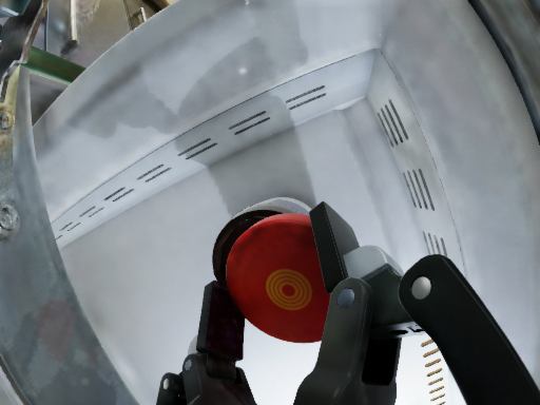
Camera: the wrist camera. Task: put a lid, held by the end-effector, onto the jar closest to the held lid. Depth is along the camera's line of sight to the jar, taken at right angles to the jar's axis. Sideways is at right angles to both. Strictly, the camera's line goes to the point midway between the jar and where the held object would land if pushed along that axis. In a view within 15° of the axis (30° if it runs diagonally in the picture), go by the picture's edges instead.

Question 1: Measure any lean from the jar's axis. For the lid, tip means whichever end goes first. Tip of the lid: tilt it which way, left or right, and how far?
6° to the left
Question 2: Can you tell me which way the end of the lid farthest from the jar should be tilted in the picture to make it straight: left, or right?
Right
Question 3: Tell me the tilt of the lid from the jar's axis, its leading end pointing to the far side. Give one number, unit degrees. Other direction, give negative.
-12
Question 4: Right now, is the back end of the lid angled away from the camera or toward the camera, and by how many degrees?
Away from the camera, 12 degrees
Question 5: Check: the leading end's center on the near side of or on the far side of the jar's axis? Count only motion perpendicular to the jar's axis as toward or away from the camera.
Near side
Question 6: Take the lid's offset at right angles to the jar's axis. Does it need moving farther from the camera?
Yes.
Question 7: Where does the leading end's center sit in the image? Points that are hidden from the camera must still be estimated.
(295, 278)
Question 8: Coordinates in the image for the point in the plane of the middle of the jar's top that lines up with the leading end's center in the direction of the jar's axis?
(298, 268)
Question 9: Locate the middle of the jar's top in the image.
(261, 269)
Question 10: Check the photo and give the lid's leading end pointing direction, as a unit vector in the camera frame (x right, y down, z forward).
[0.36, -0.21, 0.91]
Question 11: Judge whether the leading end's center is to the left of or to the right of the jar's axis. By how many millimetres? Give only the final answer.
Right, 17 mm
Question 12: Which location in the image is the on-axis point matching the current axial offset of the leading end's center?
(254, 279)
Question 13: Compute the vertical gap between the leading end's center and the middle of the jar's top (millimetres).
16 mm
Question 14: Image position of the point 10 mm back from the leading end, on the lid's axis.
(289, 289)
